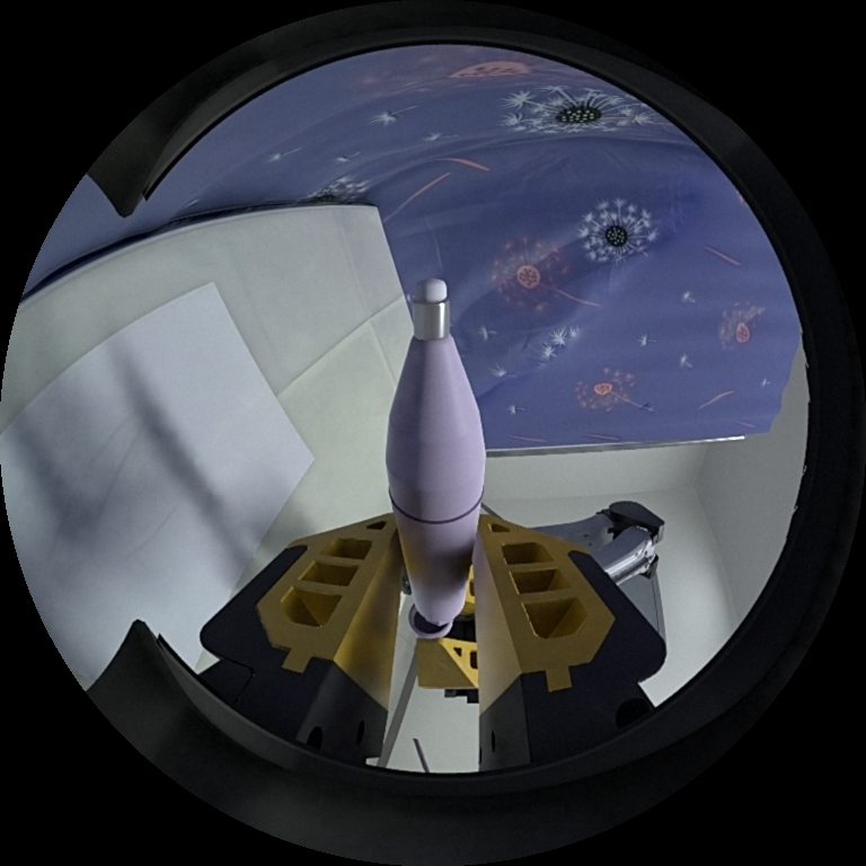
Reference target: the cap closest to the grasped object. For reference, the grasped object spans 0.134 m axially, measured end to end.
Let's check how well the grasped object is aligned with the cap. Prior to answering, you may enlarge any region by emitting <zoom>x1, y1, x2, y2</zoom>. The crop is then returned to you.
<zoom>380, 540, 500, 660</zoom>
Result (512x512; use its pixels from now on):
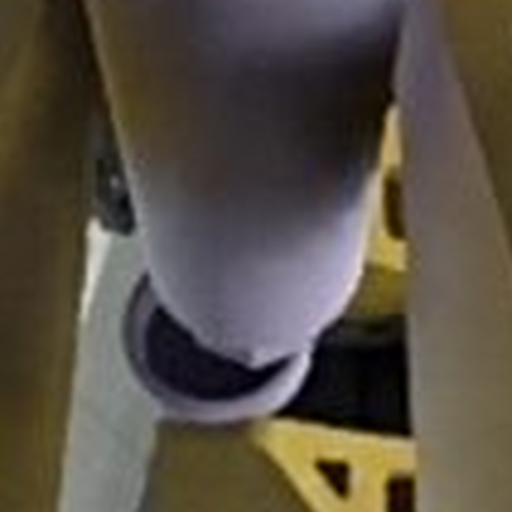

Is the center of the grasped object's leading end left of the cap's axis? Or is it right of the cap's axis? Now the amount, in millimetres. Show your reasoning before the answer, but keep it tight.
Leading end at [256, 296], cap at [215, 325]
Gap along the axis ≈ 3.8 mm
Pushed straight in, it lands at [256, 304]
Its miss has a component of 41.5 px right
Scale that way ≈ 8.96 px/mm
Offset = 41.5 / 8.96 = 4.6 mm
Answer: Right, 4.6 mm

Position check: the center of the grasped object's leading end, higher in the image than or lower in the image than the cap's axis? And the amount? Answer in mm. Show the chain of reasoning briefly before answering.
Leading end at [256, 296], cap at [215, 325]
Gap along the axis ≈ 3.8 mm
Pushed straight in, it lands at [256, 304]
Its miss has a component of 21.4 px up in the image
Scale that way ≈ 8.22 px/mm
Offset = 21.4 / 8.22 = 2.6 mm
Answer: Higher, 2.6 mm

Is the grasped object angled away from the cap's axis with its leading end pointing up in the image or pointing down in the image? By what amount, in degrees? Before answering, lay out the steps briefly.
Leading end at [256, 296]
50 mm back along its center line: [250, 99]
If it were straight, that would be at [249, 148]
The difference has a component of 49.1 px up in the image
At about 11.78 px/mm, that's 49.1 / 11.78 = 4.2 mm
Its tail end leans asin(4.2 / 50) = 5° that way, so its leading end points down in the image
Answer: Down, 5°

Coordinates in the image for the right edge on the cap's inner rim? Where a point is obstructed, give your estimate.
[298, 324]

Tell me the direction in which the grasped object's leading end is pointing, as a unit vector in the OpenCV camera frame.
[0.03, 0.79, 0.61]

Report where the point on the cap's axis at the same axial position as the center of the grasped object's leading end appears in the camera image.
[214, 318]
